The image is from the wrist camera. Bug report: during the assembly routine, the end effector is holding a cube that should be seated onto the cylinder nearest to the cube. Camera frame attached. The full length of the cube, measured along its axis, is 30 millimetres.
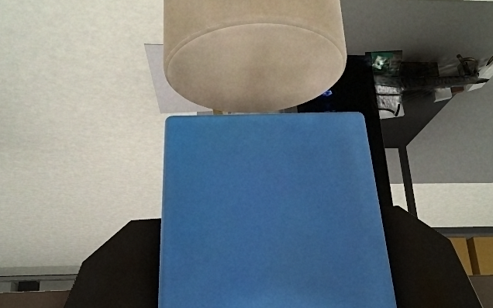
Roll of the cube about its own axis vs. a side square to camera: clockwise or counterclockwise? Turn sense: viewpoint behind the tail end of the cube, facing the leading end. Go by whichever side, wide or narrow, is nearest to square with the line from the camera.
clockwise
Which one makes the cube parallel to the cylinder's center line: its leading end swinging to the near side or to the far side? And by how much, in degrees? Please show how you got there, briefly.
If it were straight, the cube would be seen about 69° from end-on
It's seen about 61° from end-on
Its tail end leans 69 - 61 = 8° to the near side, so its leading end points to the far side
So: near side, 8°
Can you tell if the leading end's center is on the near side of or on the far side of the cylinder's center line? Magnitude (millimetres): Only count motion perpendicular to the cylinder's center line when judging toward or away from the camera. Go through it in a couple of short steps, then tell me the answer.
Leading end at (260, 162), cylinder at (255, 75)
Gap along the axis ≈ 14.5 mm
Pushed straight on, it lands at (255, 80)
Its miss has a component of 5.3 px to the far side
Scale that way ≈ 3.02 px/mm
Offset = 5.3 / 3.02 = 1.8 mm
So: far side, 1.8 mm
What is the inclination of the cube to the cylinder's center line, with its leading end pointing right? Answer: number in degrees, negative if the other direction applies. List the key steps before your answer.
Leading end at (260, 162)
20 mm back along its center line: (268, 289)
If it were straight, that would be at (268, 293)
The difference has a component of 0.1 px left
At about 7.13 px/mm, that's 0.1 / 7.13 = 0.0 mm
Its tail end leans asin(0.0 / 20) = 0° that way
So: 0
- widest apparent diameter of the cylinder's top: 185 px
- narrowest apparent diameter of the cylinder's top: 92 px
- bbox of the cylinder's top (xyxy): [163, 22, 347, 115]
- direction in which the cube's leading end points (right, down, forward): [-0.04, -0.87, 0.50]
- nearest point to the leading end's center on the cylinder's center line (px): (260, 158)
